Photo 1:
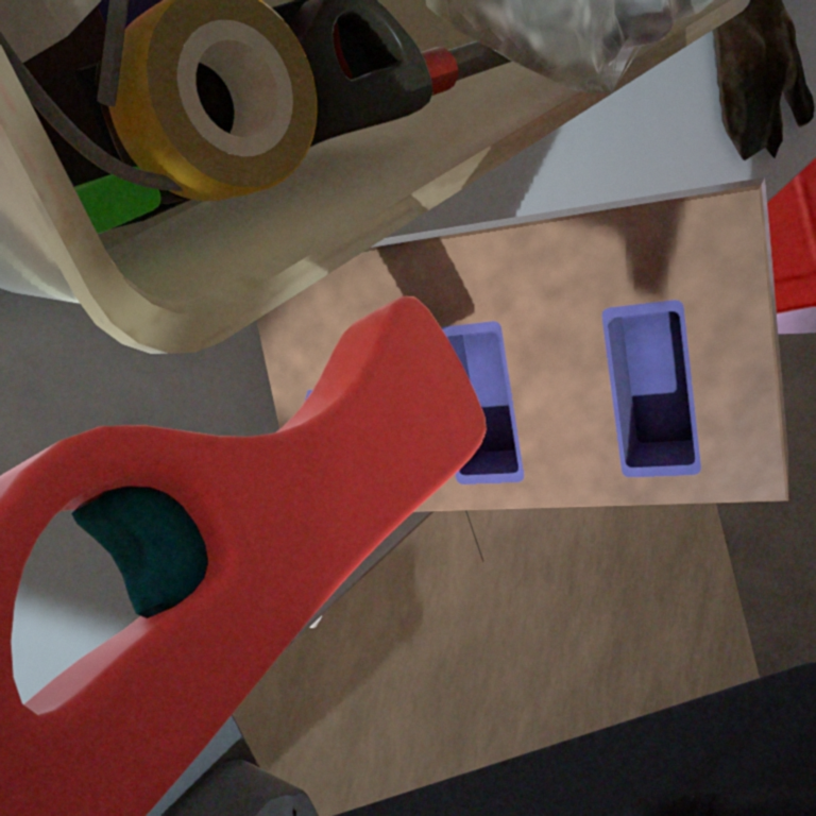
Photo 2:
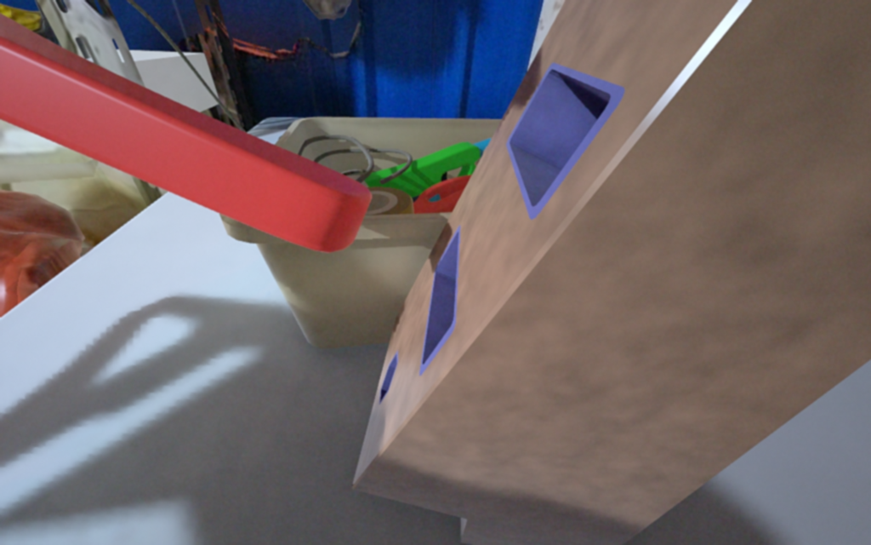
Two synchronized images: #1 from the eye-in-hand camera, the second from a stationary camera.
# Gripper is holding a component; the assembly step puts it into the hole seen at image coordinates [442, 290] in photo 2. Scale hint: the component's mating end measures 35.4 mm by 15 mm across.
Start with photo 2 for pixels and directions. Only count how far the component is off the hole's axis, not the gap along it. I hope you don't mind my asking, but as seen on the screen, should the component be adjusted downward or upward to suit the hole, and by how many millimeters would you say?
Downward, 9 mm

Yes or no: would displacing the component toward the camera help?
Yes

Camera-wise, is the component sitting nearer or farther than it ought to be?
farther

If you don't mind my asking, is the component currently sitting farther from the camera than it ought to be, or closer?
farther
